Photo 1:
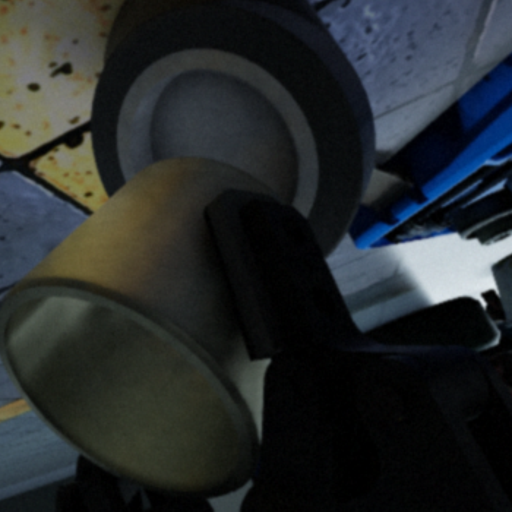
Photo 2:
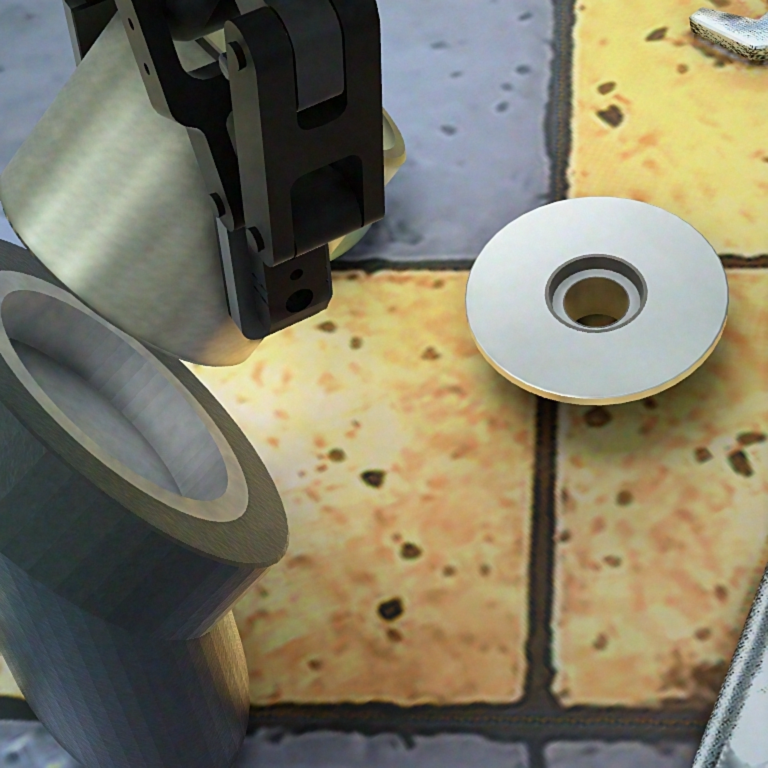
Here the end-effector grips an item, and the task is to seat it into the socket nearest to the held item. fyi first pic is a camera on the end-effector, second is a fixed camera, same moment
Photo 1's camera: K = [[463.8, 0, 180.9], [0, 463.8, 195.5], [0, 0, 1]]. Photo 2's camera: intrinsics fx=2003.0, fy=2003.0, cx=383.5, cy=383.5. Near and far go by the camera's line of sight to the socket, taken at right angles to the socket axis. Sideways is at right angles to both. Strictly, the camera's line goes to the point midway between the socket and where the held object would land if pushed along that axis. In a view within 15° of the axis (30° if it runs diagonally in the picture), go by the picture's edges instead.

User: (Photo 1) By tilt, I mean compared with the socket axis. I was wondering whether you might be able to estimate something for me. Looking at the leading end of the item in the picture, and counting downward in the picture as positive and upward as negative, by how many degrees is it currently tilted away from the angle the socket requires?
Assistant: -6.6°

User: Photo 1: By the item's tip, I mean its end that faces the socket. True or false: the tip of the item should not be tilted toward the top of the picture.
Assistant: True

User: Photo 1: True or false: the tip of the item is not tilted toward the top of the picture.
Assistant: False

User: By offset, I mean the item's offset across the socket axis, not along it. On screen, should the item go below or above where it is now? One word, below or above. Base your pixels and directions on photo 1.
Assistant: above

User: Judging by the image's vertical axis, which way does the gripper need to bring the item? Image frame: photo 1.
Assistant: Up

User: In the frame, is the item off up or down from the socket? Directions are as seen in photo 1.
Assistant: down
